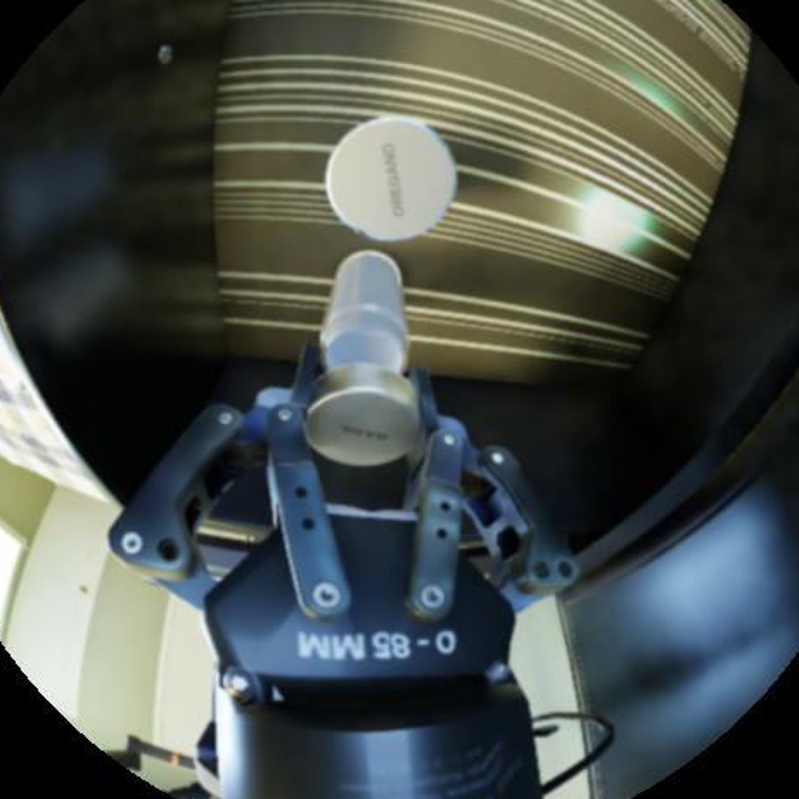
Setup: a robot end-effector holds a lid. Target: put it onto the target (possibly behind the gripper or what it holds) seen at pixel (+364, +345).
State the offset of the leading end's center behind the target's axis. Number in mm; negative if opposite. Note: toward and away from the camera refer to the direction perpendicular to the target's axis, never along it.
+3.1
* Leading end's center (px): (362, 406)
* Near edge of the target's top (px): (366, 306)
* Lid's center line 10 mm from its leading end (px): (362, 425)
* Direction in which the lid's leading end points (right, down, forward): [-0.07, -0.63, 0.77]
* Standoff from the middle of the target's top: 37.1 mm
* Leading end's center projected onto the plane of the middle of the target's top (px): (365, 350)
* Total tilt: 1°
